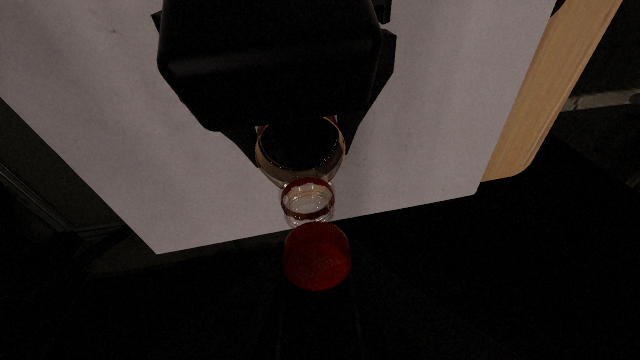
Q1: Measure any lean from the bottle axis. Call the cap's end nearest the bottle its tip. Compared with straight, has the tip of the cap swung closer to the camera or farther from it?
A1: farther
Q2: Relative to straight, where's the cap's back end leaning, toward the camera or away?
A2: It's leaning toward the camera.
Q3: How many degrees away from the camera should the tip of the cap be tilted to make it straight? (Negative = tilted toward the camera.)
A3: -17°
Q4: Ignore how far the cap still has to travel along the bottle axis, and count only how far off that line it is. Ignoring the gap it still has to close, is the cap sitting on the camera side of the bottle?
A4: Yes
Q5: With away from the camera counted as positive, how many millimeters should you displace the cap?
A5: 1.8 mm
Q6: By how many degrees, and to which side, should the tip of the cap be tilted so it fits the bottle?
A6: 4° to the left
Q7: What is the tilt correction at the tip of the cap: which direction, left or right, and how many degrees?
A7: Left, 4°
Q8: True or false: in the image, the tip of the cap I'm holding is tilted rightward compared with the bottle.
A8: True
